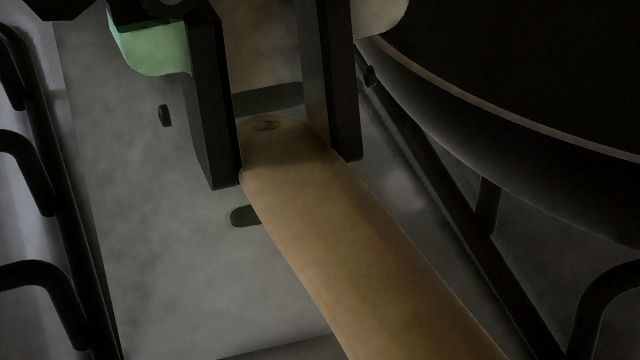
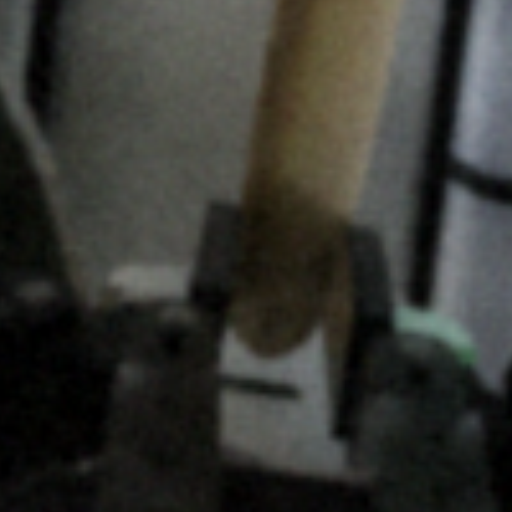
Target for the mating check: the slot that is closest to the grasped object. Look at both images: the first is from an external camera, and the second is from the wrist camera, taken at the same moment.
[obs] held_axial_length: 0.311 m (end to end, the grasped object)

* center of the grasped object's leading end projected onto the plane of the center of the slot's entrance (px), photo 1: (252, 109)
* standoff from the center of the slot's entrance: 6.9 mm
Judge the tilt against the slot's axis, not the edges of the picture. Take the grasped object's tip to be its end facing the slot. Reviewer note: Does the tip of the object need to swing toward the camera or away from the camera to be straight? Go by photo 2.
The tip needs to swing 21° toward the camera.
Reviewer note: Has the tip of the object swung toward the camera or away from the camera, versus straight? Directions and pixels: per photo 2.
The tip has swung 21° away from the camera.
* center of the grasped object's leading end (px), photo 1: (259, 127)
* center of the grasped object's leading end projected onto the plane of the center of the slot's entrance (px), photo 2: (259, 383)
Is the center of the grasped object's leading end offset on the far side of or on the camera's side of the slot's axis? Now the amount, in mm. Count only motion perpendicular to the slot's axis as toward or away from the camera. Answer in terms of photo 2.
far side, 2.0 mm
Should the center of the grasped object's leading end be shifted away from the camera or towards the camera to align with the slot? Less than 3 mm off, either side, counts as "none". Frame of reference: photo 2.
none
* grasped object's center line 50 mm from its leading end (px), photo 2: (311, 121)
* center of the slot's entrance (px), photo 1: (263, 100)
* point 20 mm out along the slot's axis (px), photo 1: (284, 153)
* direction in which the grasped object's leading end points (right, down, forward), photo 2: [-0.17, 0.90, 0.41]
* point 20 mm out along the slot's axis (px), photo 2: (265, 283)
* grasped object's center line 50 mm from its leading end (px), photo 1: (312, 196)
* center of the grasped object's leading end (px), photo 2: (266, 348)
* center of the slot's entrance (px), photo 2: (246, 385)
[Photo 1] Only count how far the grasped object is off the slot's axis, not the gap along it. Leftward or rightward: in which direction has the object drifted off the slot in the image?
Leftward
